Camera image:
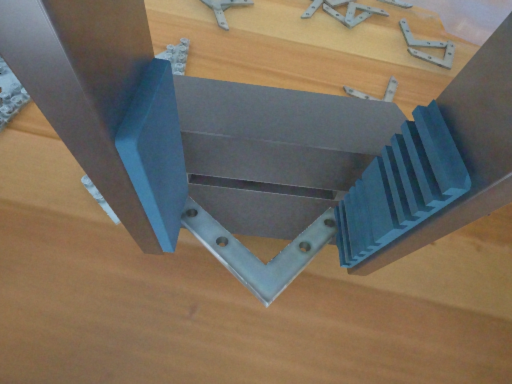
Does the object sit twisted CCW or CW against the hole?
It sits twisted 2° CW.
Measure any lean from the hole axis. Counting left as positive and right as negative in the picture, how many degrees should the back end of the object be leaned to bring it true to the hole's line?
5°
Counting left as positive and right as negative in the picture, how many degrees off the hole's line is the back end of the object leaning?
-5°
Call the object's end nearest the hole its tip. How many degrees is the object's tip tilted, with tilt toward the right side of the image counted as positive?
-5°
